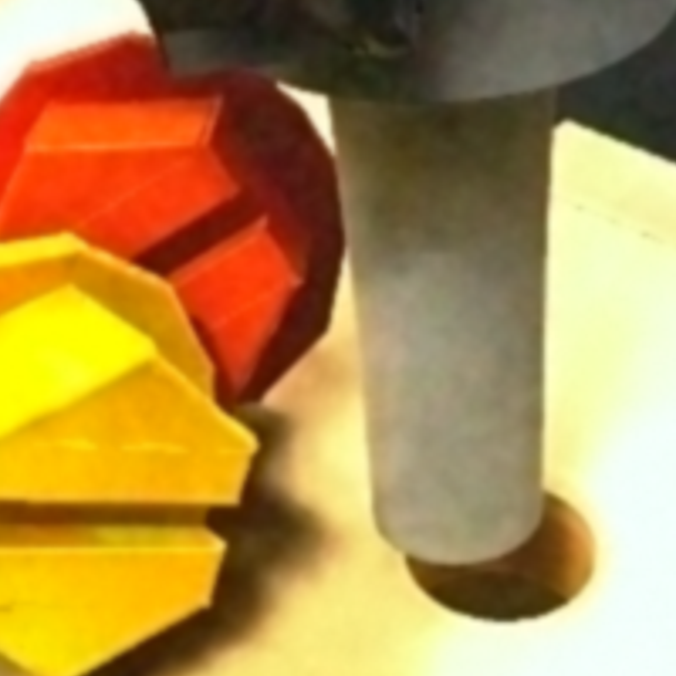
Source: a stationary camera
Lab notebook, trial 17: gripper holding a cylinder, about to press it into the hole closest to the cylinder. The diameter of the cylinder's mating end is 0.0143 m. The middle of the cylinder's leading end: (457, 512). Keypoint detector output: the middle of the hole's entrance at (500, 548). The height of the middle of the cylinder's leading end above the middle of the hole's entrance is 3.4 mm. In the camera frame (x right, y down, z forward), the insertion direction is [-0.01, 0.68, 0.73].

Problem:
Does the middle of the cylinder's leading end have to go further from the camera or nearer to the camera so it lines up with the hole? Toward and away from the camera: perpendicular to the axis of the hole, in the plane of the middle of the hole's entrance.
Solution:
Nearer
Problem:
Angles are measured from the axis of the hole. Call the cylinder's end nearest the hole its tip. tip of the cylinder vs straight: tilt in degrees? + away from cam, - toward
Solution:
-6°
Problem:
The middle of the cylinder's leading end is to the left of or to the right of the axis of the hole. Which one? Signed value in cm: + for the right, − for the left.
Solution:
-0.4
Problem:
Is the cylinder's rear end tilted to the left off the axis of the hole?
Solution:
Yes
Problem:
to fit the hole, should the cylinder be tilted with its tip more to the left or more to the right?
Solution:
left
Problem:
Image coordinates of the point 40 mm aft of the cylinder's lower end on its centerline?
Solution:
(440, 63)
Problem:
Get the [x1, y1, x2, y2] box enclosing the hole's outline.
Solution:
[404, 481, 596, 620]
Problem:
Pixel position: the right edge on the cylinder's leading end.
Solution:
(542, 512)
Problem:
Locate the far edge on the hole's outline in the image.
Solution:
(503, 480)
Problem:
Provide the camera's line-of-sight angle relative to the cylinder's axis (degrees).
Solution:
51°
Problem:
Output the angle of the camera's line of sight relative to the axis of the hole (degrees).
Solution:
43°
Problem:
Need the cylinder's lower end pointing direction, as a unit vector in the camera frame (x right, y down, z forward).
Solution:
[0.04, 0.76, 0.65]
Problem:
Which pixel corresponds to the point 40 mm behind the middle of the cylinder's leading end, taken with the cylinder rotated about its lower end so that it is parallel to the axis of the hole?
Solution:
(473, 97)
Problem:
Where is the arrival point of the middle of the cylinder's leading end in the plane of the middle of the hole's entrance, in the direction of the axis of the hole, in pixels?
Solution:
(456, 540)
